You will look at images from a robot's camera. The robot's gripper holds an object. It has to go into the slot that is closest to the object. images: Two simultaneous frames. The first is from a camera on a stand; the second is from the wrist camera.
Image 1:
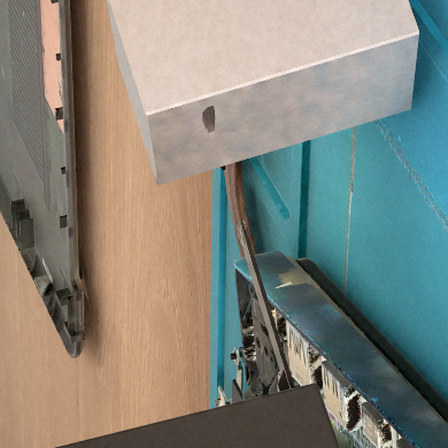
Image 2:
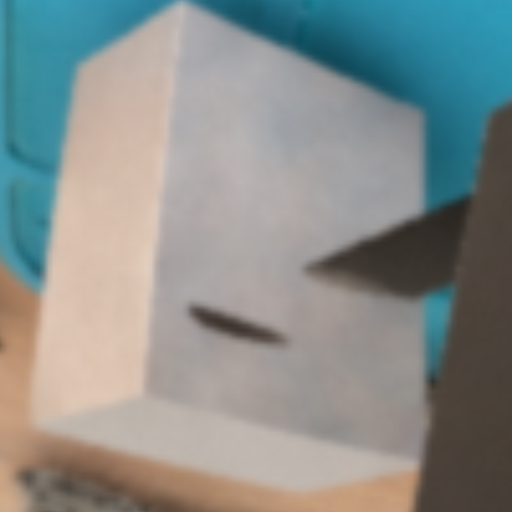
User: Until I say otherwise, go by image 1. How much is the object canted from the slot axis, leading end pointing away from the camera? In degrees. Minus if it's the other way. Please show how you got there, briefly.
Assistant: If it were straight, the object would be seen about 74° from end-on
It's seen about 69° from end-on
Its rear end leans 74 - 69 = 5° closer to the camera, so its leading end points farther from the camera
=> +5
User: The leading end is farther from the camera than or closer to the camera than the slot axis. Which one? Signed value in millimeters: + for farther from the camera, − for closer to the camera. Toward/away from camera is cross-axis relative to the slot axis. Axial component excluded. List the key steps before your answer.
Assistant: Image 1: leading end at (241, 230), slot at (209, 119)
Image 2: leading end at (352, 288), slot at (239, 328)
Let g be the gap along the axis, d the offset away from image 1's camera, and s the offset to the right in image 1
s ≈ -0.7 mm
In image 1 it looks 23.2 mm out along the axis: 0.95 g + 0.32 d = 23.2
In image 2 it looks 14.0 mm out along the axis: 0.62 g + 0.7 d + 0.35 s = 14.0
Solving: g = 25.0 mm, d = -1.8 mm
=> -1.8
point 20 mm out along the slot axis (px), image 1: (238, 208)
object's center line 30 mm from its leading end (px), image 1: (281, 366)
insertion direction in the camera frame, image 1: [-0.30, -0.91, 0.28]
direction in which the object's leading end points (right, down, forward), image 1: [-0.27, -0.89, 0.36]
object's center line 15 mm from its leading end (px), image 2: (432, 256)
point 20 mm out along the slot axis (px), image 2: (336, 294)
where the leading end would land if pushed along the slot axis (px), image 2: (228, 331)
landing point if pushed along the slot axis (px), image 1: (204, 118)
